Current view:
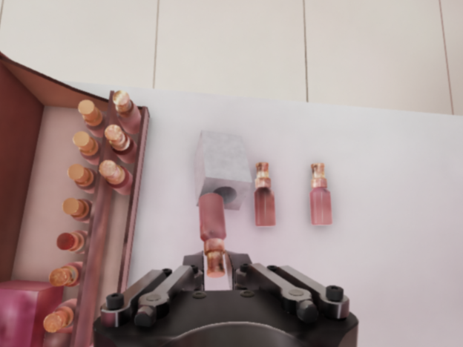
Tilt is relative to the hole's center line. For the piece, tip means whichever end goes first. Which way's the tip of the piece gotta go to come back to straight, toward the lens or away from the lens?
Away

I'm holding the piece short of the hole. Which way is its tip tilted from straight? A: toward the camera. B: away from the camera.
A

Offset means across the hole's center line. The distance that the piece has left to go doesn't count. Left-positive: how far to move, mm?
-10.6 mm

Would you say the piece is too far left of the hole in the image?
Yes

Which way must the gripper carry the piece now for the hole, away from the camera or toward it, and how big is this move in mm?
Away from the camera, 3.0 mm.

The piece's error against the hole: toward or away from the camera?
Toward

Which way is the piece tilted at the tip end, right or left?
Right

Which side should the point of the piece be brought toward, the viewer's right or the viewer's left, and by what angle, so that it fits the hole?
The viewer's left, 2°
